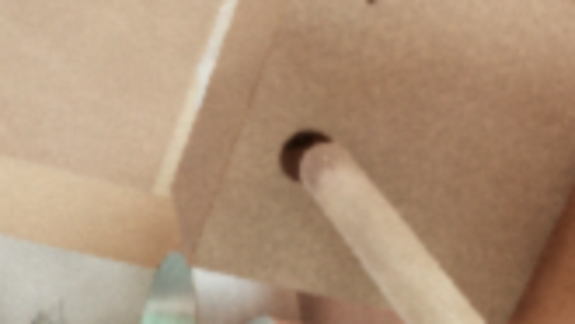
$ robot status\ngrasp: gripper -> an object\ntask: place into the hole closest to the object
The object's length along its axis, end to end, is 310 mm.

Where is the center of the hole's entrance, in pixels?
(307, 157)
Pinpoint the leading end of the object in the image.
(319, 160)
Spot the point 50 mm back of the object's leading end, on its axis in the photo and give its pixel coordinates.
(411, 280)
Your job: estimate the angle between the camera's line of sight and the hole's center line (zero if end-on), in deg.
27°
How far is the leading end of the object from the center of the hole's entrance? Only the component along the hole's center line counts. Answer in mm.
20 mm
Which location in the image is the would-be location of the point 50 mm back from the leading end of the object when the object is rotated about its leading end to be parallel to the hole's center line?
(368, 273)
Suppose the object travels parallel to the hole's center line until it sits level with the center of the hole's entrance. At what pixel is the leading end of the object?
(304, 124)
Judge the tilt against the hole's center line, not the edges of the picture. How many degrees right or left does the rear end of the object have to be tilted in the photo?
8° left.
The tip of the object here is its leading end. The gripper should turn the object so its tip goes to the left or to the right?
So the tip goes to the right.
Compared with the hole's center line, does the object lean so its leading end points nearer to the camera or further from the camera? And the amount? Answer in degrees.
nearer, 7°
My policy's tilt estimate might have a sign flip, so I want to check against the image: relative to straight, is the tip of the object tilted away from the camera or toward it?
The tip is tilted toward the camera.
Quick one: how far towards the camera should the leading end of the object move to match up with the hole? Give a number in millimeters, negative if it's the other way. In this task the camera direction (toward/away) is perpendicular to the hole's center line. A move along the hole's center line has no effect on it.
-8
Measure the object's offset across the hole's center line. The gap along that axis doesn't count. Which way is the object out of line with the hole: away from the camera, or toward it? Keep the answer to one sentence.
It is out of line toward the camera.
